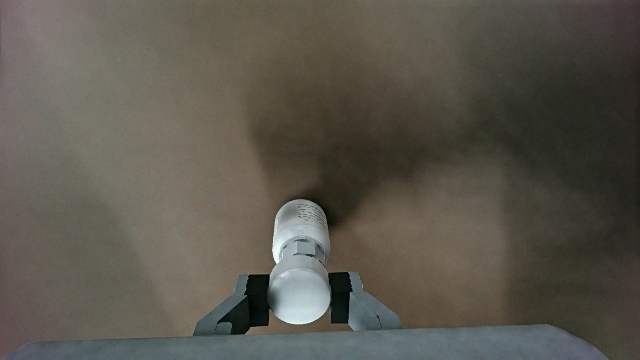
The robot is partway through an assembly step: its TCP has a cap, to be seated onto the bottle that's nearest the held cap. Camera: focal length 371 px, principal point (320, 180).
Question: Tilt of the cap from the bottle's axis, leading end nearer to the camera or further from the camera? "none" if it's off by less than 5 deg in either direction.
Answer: Further
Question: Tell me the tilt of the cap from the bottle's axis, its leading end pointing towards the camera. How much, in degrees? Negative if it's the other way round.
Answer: -7.1
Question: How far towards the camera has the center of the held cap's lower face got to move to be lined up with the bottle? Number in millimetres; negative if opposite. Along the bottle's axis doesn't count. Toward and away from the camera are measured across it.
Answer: -2.0
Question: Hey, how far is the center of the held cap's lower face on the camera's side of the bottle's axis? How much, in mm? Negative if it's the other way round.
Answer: 2.0
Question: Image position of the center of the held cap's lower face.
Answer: (299, 281)
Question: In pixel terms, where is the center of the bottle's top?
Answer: (302, 271)
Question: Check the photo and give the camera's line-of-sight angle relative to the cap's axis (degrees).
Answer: 31.9 deg
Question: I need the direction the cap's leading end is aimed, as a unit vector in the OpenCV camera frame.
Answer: [-0.05, -0.29, 0.96]
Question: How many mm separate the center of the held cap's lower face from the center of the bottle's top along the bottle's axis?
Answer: 10.3 mm
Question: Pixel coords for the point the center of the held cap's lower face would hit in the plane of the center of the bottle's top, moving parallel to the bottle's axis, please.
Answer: (299, 268)
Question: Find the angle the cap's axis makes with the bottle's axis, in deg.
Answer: 7.1 deg
